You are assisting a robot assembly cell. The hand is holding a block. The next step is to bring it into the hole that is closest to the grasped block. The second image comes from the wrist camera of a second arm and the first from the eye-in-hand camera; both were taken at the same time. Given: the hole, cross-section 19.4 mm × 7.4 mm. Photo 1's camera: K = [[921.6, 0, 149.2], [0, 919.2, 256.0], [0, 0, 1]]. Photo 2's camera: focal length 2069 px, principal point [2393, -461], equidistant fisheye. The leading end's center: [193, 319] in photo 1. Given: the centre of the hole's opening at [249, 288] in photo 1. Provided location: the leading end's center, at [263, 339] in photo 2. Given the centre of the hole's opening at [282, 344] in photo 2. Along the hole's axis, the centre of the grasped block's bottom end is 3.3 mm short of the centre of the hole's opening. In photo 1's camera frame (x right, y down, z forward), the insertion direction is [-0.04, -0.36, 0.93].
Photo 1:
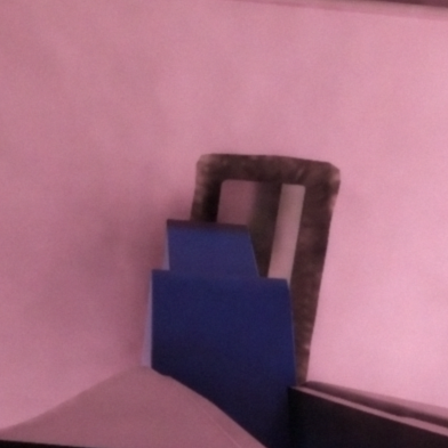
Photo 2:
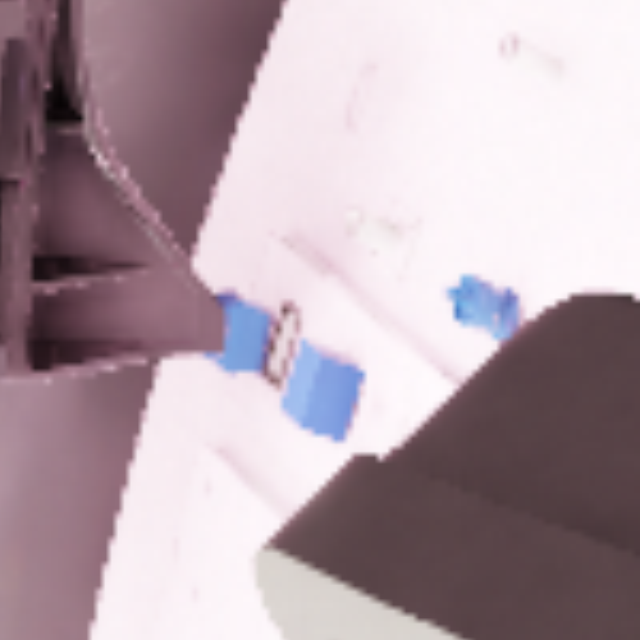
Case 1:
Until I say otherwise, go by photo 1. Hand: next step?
Swing the block's back end 4 degrees right and 7 degrees closer to the camera, pivoting on its leading end. Move the block 5.3 mm right. Then guide it straight in.
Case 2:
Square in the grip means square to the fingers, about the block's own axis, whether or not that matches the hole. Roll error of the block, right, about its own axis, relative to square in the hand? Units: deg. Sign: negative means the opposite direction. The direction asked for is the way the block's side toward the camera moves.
-2
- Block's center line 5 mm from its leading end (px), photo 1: [197, 354]
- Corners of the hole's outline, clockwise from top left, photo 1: [221, 177], [309, 185], [275, 389], [194, 383]
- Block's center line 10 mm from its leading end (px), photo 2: [235, 333]
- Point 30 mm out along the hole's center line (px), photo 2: [201, 311]
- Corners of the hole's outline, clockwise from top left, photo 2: [286, 307], [298, 317], [278, 382], [266, 371]
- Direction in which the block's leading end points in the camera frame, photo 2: [0.04, 0.41, 0.91]
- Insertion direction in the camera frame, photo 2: [0.00, 0.53, 0.85]
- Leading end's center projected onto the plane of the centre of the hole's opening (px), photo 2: [272, 343]
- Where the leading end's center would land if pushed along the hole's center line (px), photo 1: [190, 303]
